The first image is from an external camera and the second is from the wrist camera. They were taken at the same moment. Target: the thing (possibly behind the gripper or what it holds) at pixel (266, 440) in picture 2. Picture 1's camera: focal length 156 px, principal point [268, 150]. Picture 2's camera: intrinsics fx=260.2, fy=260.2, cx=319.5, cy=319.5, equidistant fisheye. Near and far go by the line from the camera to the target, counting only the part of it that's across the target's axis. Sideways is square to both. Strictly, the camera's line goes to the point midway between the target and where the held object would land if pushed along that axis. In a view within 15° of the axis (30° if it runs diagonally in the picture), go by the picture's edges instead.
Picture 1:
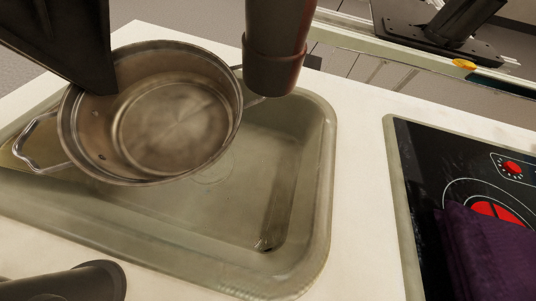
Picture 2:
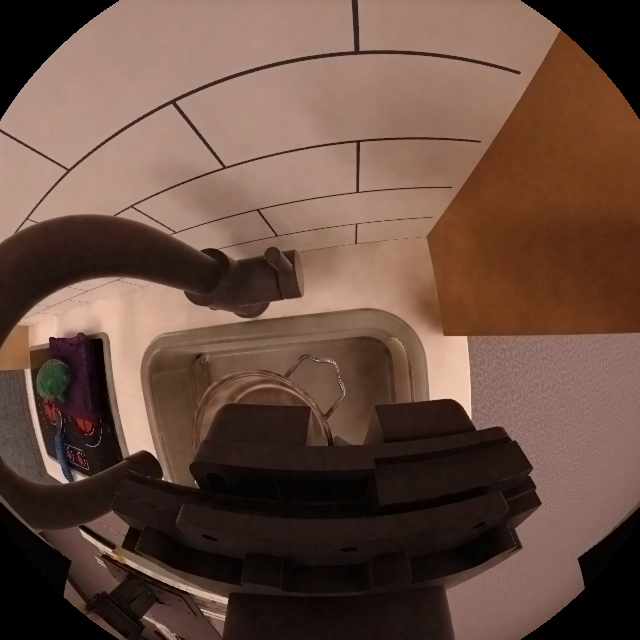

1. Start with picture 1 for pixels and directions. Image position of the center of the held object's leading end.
[178, 124]
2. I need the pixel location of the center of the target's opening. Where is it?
[192, 128]
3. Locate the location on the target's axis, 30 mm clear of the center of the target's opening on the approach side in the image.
[179, 101]
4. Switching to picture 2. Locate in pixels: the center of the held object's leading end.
[271, 439]
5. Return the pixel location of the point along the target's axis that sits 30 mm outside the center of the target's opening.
[252, 457]
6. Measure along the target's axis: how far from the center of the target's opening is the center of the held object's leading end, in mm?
7 mm
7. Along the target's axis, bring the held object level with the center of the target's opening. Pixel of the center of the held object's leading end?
[274, 435]
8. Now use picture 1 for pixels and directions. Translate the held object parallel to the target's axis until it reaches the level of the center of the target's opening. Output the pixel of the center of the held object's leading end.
[182, 129]
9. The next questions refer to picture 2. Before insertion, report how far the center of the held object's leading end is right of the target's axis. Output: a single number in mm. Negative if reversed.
7
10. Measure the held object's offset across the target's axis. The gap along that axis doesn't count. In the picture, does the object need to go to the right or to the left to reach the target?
It needs to go to the left.
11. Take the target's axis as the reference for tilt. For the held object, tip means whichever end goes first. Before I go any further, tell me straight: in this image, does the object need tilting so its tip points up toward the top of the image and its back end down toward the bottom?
Yes
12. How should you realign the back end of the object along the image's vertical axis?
Tilt it down
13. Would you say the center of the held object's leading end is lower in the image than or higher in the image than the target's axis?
higher
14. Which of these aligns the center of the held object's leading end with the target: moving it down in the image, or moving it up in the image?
down
